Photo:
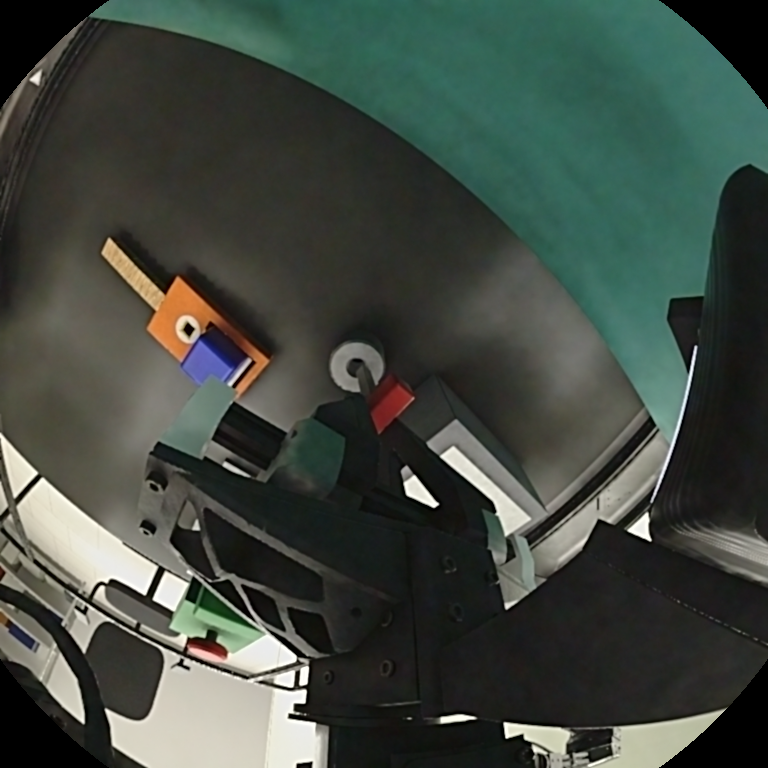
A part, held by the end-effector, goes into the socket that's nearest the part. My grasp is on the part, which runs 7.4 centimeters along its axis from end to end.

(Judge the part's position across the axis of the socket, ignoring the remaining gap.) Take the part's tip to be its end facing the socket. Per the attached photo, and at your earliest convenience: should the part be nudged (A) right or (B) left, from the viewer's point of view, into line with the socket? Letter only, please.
B
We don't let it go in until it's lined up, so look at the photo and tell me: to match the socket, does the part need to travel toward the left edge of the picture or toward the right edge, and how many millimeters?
Toward the left edge, 4.6 mm
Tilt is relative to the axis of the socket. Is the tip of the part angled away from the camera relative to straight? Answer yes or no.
yes
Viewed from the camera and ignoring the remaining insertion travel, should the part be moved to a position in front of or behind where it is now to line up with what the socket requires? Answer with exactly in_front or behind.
behind
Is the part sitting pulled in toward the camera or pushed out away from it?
Pulled in toward the camera, 3.8 mm.
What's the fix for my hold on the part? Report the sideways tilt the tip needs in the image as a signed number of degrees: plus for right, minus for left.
6°
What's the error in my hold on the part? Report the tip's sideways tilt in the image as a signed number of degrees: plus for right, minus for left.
-6°
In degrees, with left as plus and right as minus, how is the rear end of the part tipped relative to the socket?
-6°
